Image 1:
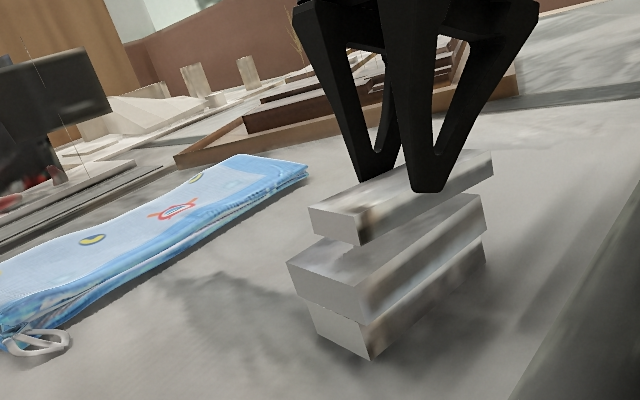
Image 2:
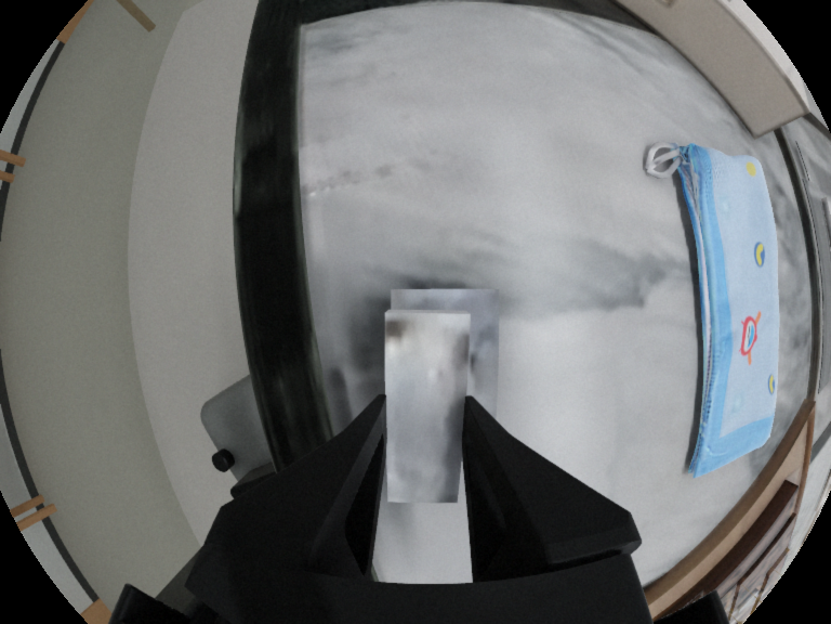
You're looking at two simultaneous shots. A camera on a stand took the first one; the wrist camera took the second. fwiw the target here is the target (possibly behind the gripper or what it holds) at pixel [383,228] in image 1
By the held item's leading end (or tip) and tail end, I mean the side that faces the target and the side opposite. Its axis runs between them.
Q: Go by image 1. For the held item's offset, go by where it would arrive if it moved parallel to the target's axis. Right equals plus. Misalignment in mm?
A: 12.8 mm
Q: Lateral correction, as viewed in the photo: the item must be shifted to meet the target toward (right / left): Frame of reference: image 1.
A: Left
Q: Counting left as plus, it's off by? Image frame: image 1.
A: -12.8 mm
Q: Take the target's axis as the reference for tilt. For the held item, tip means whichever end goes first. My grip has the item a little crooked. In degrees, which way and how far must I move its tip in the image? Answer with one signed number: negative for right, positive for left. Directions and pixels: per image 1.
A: -4.0°
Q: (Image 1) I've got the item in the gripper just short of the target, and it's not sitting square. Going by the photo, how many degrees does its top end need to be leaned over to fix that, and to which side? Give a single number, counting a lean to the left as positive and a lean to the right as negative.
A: 4.0°
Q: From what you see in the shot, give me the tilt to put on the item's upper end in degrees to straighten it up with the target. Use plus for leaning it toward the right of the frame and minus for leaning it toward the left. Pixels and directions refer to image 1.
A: -4.0°
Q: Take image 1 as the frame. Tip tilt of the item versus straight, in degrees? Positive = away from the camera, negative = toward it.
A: -3.1°
